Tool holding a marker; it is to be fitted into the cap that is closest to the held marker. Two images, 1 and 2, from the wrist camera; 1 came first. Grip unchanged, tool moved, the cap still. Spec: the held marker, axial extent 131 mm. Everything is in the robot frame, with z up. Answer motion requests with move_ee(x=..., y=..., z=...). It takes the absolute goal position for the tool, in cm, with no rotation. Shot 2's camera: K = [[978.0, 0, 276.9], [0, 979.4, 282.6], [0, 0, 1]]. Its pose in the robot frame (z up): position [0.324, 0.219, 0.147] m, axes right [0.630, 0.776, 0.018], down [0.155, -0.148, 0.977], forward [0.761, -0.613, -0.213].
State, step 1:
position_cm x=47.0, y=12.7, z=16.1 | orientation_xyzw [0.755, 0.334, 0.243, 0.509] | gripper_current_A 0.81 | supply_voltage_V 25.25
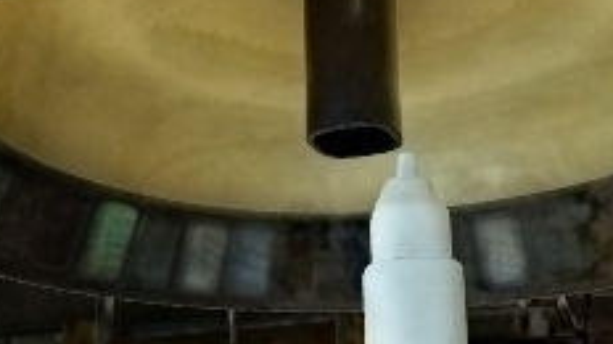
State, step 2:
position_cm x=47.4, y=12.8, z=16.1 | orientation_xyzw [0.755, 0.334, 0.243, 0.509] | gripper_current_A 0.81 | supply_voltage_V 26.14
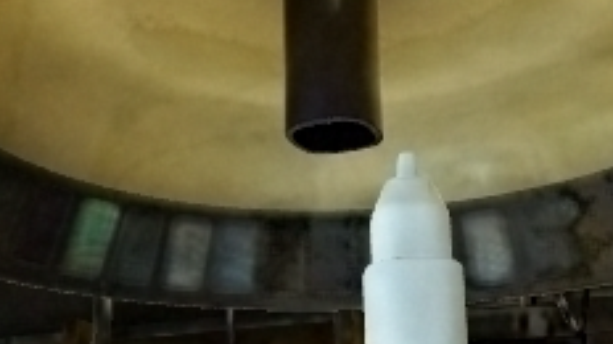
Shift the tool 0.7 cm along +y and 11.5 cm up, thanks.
move_ee(x=47.4, y=13.5, z=27.6)

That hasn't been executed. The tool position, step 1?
x=47.0, y=12.7, z=16.1
